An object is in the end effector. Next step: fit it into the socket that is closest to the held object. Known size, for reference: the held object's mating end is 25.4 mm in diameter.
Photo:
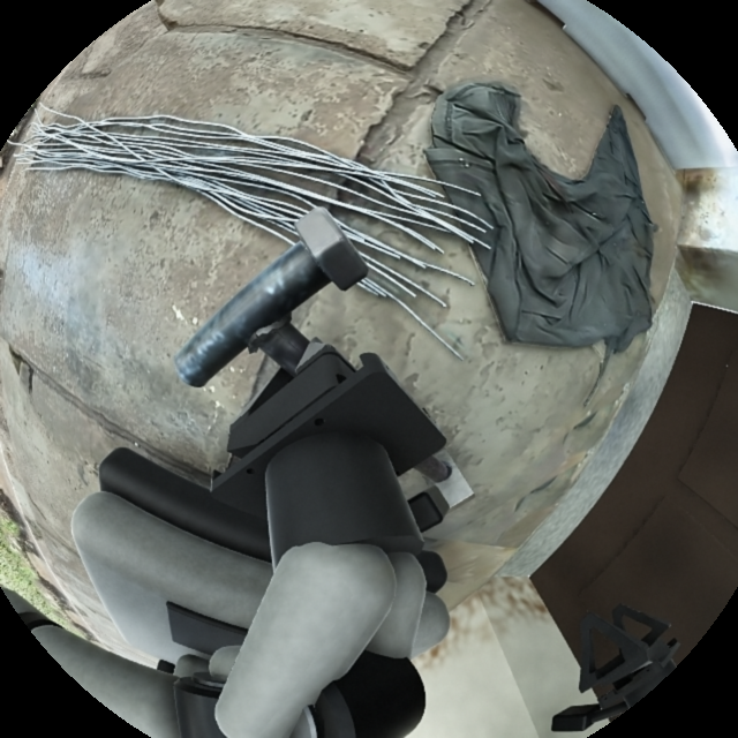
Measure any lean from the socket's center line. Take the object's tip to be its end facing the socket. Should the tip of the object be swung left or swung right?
It should be swung left.

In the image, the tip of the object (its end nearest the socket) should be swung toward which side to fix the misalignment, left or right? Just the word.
left

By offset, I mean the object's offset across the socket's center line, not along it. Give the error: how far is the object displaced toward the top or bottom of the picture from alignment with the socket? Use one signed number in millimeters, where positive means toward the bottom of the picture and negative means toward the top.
+3 mm

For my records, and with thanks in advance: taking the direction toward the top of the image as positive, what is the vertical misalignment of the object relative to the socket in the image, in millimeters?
-3 mm

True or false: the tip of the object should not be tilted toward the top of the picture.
False

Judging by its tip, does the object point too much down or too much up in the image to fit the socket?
down

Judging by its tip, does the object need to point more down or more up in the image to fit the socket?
up

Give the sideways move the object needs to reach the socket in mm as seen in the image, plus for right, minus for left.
+4 mm
